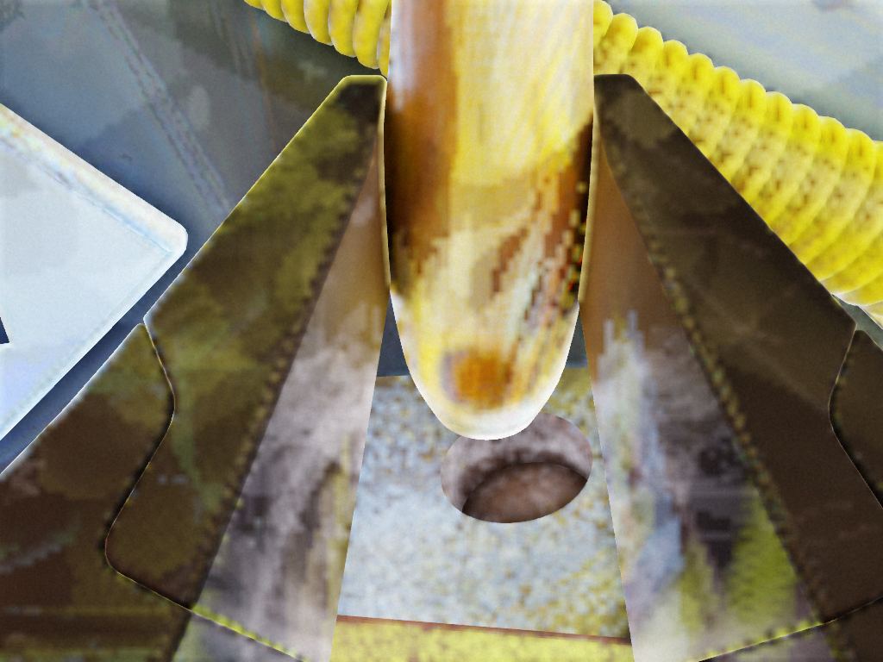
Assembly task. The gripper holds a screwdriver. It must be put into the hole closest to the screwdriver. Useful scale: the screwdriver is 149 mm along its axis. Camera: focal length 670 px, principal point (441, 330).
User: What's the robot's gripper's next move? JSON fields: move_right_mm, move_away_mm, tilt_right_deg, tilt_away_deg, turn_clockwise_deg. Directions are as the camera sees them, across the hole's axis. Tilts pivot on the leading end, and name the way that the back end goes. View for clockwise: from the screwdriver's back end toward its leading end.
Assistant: {"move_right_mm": 1.6, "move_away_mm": 4.9, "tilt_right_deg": -11, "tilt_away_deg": 3, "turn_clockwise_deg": 0}
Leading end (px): (488, 411)
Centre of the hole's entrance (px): (514, 463)
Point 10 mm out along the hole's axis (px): (501, 416)
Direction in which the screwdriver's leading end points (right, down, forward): [0.05, 0.78, 0.62]
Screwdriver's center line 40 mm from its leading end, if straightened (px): (400, 114)
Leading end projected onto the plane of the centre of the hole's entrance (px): (511, 490)
